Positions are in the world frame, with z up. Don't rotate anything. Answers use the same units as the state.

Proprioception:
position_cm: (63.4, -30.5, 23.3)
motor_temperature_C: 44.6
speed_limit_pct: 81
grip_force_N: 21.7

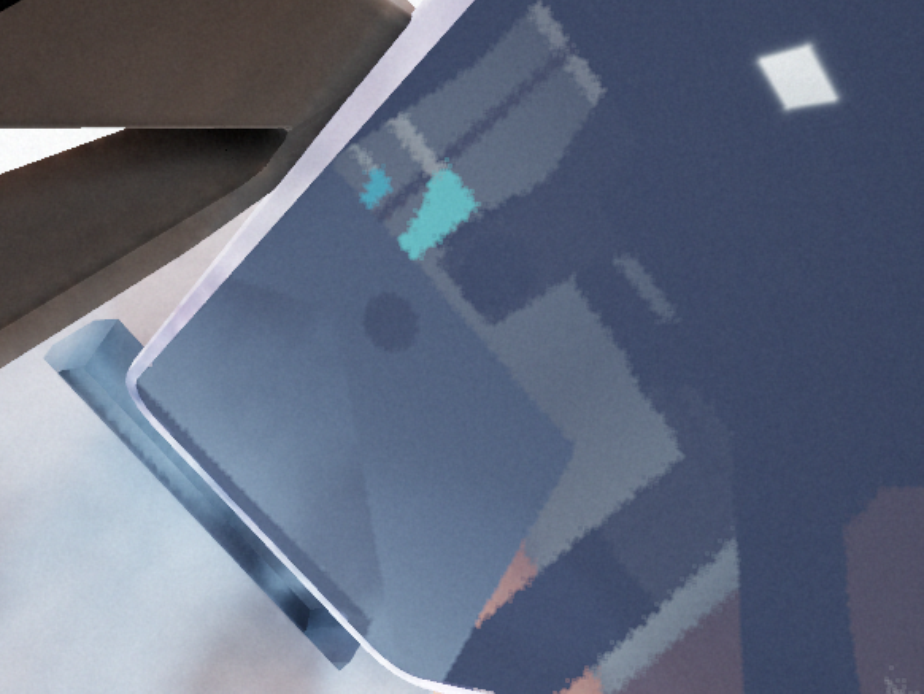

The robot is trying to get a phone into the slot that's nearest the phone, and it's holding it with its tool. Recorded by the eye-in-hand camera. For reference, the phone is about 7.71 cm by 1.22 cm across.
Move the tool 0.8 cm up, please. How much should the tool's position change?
(0.0, 0.0, 0.8)
